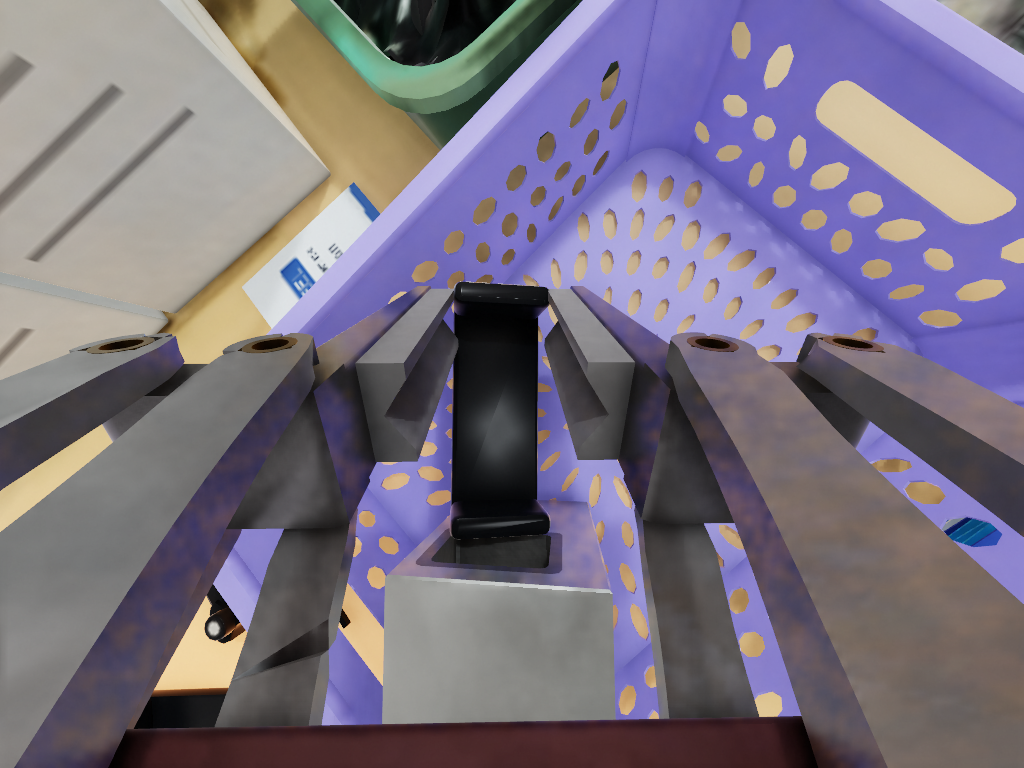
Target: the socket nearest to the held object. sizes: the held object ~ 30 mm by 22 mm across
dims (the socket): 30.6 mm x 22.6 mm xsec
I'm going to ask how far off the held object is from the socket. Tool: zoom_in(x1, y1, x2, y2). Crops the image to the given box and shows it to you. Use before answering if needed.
zoom_in(260, 100, 750, 590)
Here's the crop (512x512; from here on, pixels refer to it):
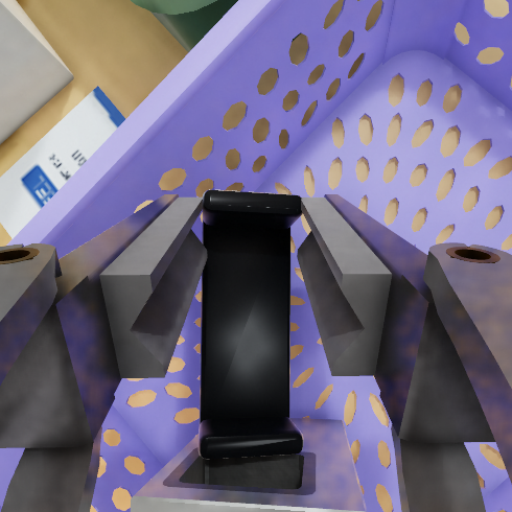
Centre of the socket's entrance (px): (246,467)
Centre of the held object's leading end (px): (248,445)
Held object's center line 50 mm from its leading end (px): (249,283)
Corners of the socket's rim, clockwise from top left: (204,450), (304,454), (301,490), (175,482)
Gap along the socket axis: 1.3 mm
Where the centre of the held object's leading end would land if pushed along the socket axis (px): (248,449)

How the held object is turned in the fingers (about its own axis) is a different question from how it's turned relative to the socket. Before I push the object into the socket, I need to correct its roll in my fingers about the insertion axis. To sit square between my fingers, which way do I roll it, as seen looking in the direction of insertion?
Clockwise

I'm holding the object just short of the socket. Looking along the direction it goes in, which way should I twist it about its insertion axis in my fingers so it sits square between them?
Clockwise

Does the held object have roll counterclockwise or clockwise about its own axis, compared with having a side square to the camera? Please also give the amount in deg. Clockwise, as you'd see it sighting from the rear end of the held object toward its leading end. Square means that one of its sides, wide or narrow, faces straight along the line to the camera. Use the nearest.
Counterclockwise, 7 degrees

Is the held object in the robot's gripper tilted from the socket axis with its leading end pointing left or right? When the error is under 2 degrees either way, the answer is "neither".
neither

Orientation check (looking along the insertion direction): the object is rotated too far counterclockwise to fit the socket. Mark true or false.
True

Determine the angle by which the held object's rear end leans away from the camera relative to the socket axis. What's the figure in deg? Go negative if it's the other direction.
-1

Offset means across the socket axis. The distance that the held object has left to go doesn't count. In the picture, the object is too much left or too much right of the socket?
Too much right

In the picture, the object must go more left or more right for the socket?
More left

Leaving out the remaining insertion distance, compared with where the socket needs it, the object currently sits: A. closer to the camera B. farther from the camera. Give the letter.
B

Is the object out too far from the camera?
Yes
